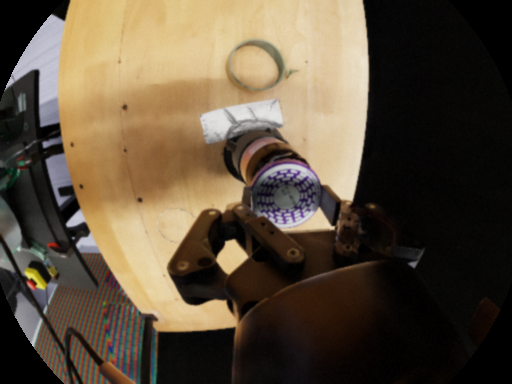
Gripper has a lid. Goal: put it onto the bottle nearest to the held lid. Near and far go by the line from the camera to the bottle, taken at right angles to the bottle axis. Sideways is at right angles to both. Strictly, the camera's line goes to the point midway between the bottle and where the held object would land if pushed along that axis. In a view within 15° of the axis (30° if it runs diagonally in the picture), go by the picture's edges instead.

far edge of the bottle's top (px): x=303, y=202

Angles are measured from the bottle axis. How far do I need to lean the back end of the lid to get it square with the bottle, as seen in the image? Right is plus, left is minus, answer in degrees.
9°

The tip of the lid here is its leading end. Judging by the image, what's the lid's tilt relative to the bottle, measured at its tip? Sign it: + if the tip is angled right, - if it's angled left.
9°
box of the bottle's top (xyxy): [258, 154, 313, 210]
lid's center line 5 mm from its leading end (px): x=286, y=196
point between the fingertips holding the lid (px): x=285, y=192
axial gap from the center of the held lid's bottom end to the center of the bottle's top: 0.0132 m
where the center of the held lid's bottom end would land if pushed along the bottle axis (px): x=280, y=188
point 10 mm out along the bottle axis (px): x=291, y=188

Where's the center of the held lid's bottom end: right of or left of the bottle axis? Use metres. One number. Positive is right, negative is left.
-0.0078

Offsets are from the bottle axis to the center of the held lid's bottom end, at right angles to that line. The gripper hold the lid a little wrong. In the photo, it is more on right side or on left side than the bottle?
Left side
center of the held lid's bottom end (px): x=285, y=194

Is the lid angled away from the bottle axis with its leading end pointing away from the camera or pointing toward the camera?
away

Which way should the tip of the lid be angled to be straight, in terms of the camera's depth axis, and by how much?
Toward the camera, 9°
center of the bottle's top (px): x=287, y=184
